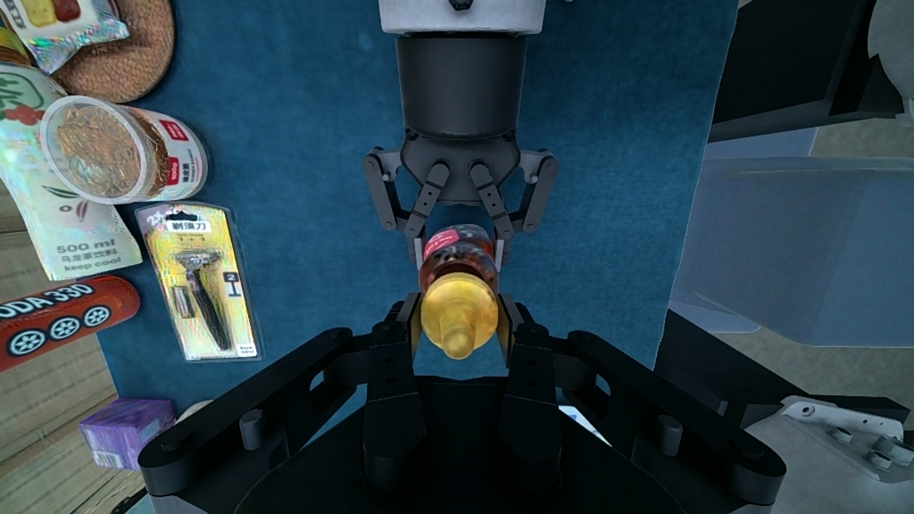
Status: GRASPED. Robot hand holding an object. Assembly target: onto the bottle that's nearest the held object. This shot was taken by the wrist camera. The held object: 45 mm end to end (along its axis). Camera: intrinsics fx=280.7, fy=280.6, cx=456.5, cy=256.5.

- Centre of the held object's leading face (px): [459, 307]
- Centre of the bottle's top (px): [458, 294]
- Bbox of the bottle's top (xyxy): [430, 267, 487, 320]
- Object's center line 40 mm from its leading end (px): [458, 336]
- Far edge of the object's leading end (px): [459, 342]
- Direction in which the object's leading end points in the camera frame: [0.01, -0.13, 0.99]
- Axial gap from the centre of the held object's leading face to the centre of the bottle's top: 19.2 mm
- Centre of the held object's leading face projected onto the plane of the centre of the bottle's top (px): [459, 294]

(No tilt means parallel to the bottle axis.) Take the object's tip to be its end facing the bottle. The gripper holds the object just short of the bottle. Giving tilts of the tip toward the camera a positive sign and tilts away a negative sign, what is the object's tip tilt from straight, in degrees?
-7°

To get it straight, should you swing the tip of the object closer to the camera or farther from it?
closer

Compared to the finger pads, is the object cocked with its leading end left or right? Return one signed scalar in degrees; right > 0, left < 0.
+1
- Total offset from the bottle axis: 0.6 mm
